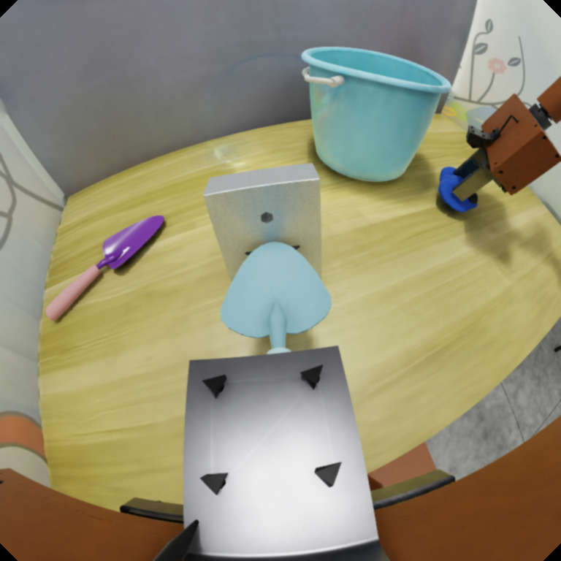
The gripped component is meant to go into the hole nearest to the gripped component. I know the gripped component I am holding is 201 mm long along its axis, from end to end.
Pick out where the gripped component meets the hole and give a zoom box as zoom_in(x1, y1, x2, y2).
zoom_in(120, 130, 350, 360)
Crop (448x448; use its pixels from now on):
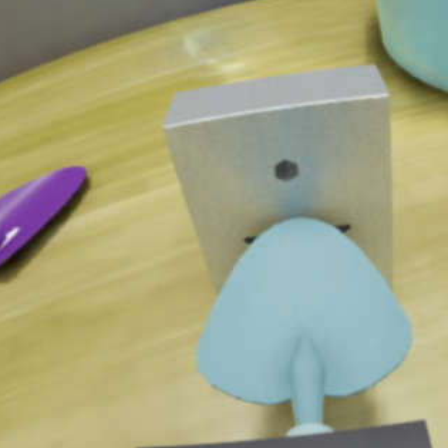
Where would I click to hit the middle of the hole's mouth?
x=298, y=240
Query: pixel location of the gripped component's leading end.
x=295, y=219
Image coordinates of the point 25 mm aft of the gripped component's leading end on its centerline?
x=298, y=259
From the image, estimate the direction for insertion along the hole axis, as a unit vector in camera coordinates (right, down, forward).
[-0.06, -0.72, 0.70]
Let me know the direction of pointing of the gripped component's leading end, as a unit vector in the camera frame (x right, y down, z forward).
[-0.07, -0.73, 0.68]
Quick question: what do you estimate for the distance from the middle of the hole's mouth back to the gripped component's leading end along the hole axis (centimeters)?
0.0
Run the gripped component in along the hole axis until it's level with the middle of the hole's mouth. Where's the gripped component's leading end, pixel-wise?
x=295, y=219
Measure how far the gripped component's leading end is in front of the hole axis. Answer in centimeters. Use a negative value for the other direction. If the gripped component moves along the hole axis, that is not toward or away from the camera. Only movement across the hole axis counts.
1.2
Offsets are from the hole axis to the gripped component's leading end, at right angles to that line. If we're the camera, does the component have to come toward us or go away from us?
away from us
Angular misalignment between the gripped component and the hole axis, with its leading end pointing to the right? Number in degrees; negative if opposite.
-1
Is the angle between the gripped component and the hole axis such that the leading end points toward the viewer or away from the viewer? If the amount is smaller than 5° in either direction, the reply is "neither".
neither
